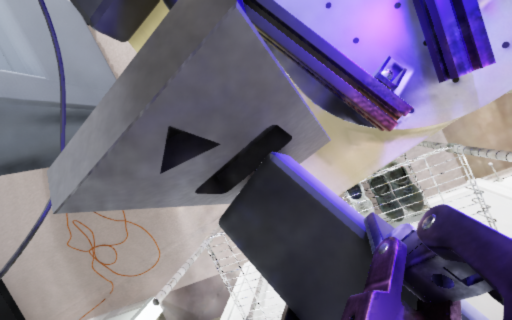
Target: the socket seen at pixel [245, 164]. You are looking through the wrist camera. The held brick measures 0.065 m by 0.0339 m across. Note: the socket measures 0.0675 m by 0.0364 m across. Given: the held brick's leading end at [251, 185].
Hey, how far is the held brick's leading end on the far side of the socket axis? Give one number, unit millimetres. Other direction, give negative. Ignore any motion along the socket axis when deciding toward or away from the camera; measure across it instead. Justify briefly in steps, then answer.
Leading end at [251, 185], socket at [245, 164]
Gap along the axis ≈ 8.4 mm
Pushed straight in, it lands at [245, 176]
Its miss has a component of 10.4 px away from the camera
Scale that way ≈ 0.54 px/mm
Offset = 10.4 / 0.54 = 19.3 mm
So: 19.3
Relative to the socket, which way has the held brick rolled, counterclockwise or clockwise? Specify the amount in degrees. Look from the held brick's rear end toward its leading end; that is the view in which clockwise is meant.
3° counterclockwise
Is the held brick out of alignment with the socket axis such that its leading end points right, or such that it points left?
Left
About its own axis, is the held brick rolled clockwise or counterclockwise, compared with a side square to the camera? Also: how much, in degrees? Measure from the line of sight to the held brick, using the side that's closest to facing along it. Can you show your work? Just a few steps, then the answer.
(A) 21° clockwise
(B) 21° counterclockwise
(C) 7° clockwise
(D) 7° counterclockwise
Across its leading end, its midline runs from [227, 217] to [277, 151]
Square to the camera, that would run from [220, 217] to [280, 155]
So it's rolled about 21° counterclockwise
So: B
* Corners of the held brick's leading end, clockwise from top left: [268, 149], [284, 153], [238, 213], [215, 221]
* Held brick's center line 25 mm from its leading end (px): [276, 210]
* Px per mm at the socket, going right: 1.5
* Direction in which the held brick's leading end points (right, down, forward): [-0.69, -0.62, 0.37]
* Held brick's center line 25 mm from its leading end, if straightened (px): [269, 216]
